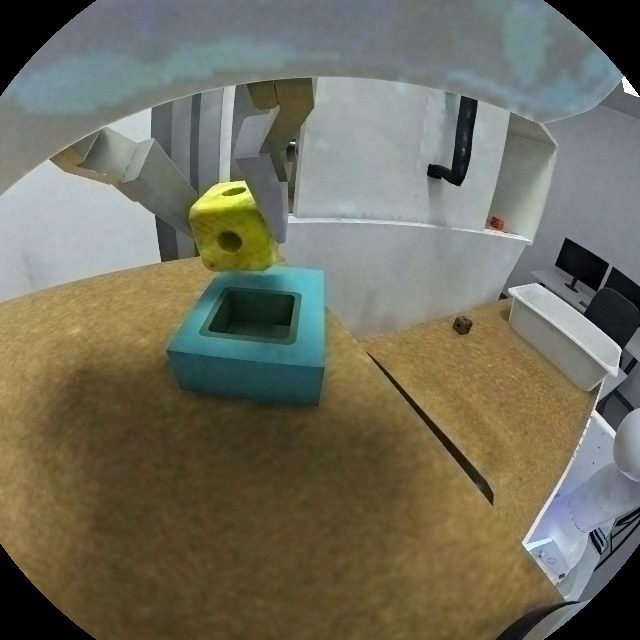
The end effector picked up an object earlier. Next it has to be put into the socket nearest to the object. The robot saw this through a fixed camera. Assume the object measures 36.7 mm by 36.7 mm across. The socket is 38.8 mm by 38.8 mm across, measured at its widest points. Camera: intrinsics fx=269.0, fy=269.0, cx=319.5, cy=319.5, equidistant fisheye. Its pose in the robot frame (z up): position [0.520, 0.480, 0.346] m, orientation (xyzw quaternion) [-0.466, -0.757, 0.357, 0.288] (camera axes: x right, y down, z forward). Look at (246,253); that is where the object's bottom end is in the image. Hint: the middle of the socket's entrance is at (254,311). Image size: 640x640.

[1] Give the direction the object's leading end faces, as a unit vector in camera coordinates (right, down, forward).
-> [0.01, 0.68, 0.74]

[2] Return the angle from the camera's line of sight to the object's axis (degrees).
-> 59 degrees

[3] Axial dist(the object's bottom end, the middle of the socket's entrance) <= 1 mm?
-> No

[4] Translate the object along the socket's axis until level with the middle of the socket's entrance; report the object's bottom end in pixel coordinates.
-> (247,288)

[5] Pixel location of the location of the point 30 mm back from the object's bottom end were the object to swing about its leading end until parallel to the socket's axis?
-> (246,199)

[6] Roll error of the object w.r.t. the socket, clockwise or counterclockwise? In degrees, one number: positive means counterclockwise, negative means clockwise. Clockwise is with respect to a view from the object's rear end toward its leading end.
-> -1

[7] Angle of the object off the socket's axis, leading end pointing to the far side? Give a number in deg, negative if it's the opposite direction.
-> +10

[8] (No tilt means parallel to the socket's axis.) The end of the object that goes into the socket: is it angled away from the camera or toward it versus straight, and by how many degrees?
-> Away from the camera, 10°

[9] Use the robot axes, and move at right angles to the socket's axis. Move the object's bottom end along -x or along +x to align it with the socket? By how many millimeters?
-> +x, 17.6 mm

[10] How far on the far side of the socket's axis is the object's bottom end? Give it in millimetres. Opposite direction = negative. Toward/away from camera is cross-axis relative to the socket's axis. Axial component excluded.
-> +24.7

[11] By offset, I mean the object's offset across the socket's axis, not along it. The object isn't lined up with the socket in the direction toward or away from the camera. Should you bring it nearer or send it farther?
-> Nearer

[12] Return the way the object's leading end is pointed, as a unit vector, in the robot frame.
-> [-0.23, 0.02, -0.97]

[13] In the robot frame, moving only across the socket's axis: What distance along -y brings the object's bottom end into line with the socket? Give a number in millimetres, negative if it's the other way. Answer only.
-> -17.7

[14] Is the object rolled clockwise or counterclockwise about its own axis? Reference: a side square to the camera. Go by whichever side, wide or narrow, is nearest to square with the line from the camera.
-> Clockwise

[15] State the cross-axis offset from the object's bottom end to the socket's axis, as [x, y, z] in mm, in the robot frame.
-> [17.6, 17.7, 0.0]

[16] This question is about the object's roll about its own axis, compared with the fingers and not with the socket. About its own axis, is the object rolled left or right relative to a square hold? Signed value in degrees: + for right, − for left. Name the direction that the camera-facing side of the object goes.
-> +2

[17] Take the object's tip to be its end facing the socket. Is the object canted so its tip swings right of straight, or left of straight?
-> Right

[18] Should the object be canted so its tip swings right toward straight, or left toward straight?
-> Left

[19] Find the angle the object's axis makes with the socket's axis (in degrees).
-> 13 degrees
